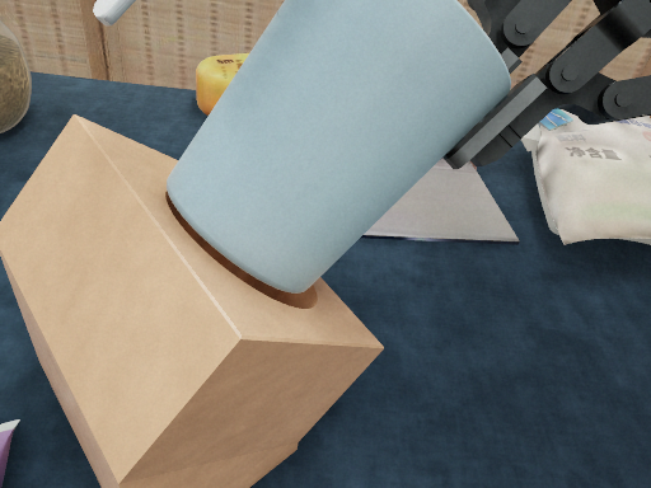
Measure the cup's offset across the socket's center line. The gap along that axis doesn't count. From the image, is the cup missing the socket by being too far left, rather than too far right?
Yes
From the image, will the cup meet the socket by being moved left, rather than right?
No
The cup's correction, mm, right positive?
4.3 mm
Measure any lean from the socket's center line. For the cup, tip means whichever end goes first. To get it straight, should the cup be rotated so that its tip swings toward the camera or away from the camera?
Away from the camera
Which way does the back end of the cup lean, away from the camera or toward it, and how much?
Away from the camera, 2 degrees.
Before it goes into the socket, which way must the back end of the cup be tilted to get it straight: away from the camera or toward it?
The back end must be tilted 2° toward the camera.
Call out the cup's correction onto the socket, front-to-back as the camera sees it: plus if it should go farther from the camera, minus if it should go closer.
+4.4 mm
